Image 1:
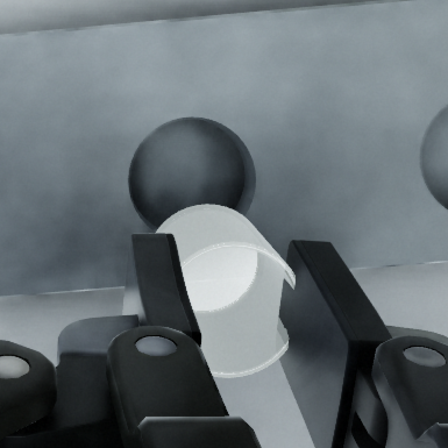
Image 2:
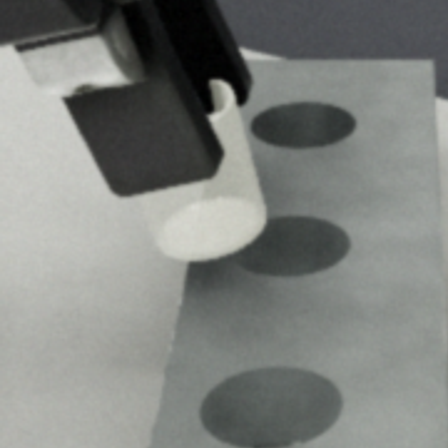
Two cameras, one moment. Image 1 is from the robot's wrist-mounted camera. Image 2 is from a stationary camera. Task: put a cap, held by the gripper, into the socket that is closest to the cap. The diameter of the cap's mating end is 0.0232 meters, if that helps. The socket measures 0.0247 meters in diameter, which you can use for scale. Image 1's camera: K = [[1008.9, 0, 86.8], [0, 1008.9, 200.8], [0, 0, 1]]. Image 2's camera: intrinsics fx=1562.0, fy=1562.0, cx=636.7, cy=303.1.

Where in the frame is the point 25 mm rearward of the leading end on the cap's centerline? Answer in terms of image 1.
(227, 303)
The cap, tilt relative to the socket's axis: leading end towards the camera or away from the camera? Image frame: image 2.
away
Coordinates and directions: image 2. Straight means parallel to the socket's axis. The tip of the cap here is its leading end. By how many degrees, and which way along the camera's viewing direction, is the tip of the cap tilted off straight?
2° away from the camera
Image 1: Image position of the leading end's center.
(204, 260)
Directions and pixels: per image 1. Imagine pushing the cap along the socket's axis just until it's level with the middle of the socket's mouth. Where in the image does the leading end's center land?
(202, 257)
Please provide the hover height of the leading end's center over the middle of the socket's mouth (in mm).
4.4 mm
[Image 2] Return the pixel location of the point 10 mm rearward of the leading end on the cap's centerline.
(199, 189)
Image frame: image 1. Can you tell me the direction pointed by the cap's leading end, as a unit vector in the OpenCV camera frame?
[-0.04, -0.24, 0.97]
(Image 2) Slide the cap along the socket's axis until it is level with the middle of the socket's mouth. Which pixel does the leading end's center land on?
(214, 248)
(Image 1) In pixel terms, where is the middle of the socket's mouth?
(192, 180)
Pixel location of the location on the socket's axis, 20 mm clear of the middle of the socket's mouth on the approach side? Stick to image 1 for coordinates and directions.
(200, 186)
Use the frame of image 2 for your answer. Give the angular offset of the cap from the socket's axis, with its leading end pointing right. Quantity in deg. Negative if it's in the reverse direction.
10
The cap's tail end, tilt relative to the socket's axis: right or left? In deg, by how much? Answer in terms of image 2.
left, 10 deg
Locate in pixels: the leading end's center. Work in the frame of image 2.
(212, 230)
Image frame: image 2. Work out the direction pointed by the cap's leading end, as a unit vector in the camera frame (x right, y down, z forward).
[0.11, 0.79, 0.60]
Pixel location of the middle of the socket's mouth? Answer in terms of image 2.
(289, 245)
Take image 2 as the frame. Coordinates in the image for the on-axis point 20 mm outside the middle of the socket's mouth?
(283, 159)
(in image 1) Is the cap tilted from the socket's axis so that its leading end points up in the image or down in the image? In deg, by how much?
up, 10 deg
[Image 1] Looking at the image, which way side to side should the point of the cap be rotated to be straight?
Right
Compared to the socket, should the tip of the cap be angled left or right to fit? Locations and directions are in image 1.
Right.
